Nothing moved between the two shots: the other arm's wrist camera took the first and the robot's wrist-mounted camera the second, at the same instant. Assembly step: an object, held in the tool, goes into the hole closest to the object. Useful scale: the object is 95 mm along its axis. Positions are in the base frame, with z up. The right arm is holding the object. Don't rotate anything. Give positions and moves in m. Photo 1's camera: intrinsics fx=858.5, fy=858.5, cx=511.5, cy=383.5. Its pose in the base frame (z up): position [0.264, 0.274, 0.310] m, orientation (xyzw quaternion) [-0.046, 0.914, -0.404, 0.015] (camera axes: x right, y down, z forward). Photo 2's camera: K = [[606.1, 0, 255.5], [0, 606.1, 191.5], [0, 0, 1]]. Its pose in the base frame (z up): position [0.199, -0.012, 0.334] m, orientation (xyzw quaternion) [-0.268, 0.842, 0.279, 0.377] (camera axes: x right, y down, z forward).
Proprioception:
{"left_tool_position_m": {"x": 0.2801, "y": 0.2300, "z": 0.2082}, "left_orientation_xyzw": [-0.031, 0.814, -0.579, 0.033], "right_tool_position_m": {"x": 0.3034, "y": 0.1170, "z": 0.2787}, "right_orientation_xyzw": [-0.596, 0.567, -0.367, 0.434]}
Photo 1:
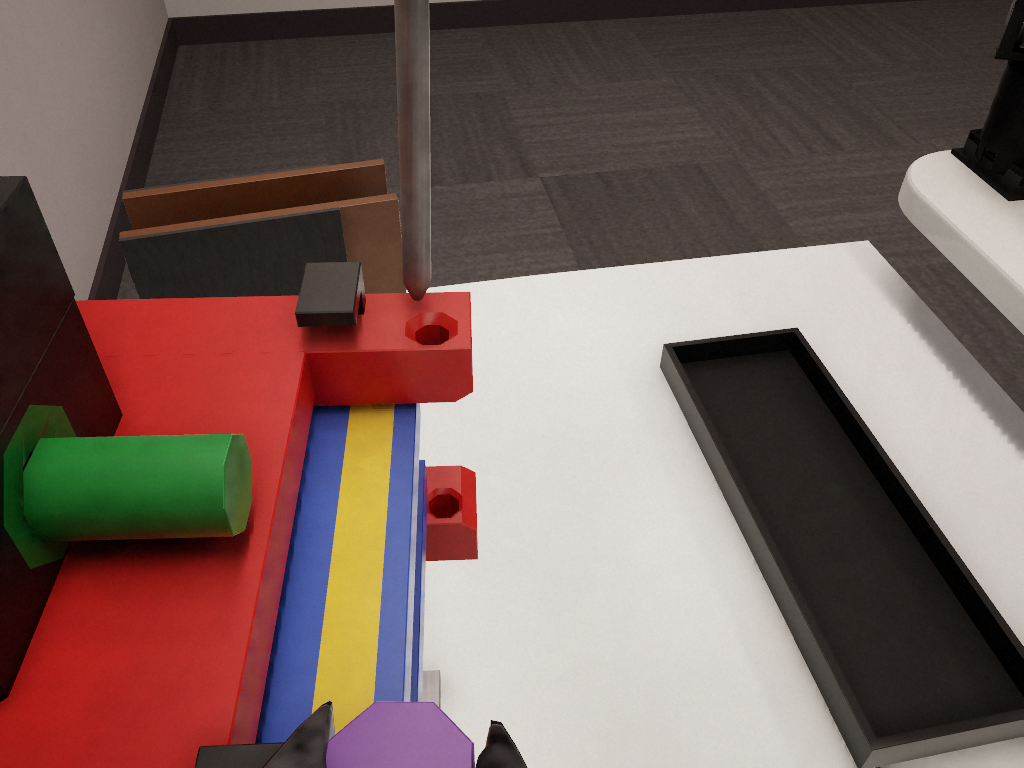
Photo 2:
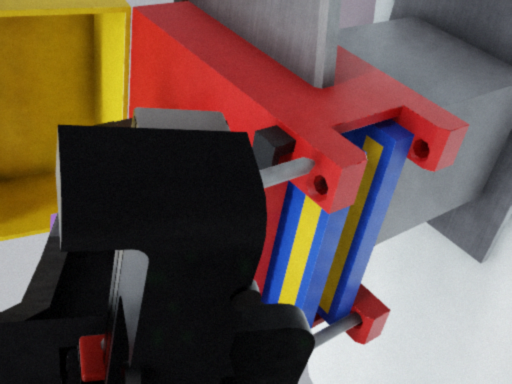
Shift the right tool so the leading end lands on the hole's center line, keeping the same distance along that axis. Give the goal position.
{"x": 0.2989, "y": 0.1253, "z": 0.2787}

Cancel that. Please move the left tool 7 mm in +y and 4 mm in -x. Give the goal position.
{"x": 0.2761, "y": 0.2370, "z": 0.2082}
